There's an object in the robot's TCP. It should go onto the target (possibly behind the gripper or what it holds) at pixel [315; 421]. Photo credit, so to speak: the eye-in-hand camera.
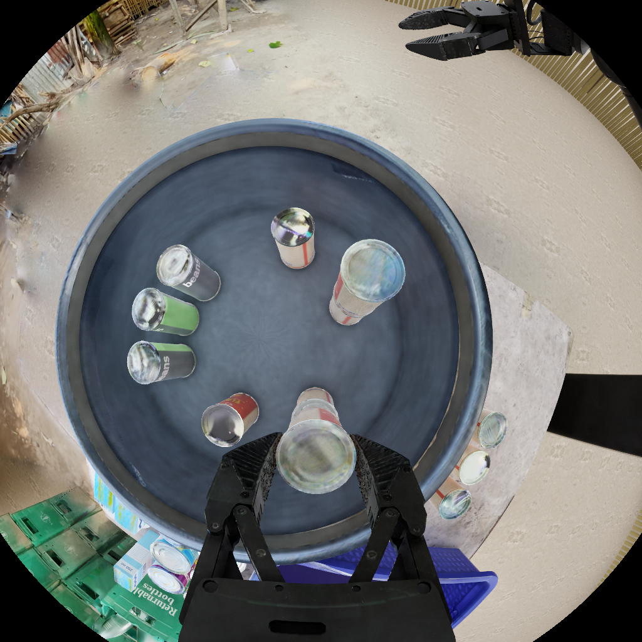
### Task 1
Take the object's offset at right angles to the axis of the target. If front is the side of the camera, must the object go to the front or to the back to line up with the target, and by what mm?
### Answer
To the front, 2.4 mm.

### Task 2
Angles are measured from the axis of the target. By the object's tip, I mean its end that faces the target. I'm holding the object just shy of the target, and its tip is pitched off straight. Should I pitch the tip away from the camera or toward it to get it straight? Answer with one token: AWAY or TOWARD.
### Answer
TOWARD

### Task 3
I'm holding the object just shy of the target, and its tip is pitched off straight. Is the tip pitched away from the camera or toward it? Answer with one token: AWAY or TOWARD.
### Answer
AWAY

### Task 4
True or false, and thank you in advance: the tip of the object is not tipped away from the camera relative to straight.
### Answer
False
